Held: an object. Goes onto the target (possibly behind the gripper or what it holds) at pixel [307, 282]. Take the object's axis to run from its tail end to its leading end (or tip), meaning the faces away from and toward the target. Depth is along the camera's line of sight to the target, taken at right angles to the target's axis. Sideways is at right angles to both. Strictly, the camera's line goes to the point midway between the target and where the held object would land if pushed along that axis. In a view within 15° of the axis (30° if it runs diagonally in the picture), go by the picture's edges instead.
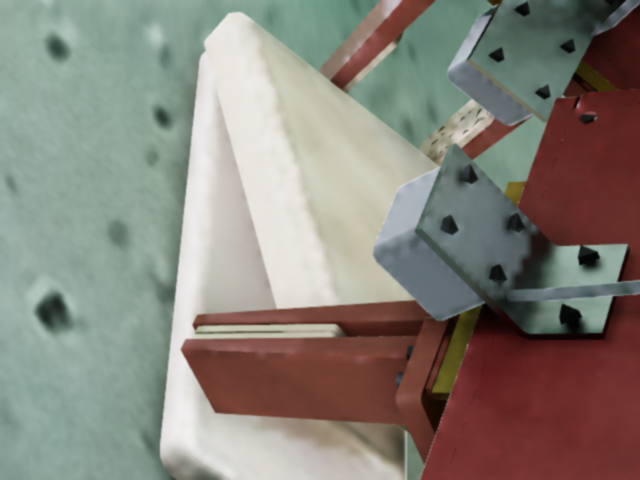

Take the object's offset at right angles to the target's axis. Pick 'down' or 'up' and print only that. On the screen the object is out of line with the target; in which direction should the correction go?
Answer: up

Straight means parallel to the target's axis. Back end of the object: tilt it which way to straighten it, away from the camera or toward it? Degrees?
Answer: Toward the camera, 7°

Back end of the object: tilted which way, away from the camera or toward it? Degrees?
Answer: Away from the camera, 7°

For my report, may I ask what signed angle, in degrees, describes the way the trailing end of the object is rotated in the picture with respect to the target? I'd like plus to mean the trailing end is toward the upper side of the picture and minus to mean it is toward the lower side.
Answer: +4°

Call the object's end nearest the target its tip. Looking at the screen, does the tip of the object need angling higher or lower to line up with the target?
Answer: Higher

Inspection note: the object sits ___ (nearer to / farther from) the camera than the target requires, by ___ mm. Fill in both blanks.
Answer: Farther from, 2 mm
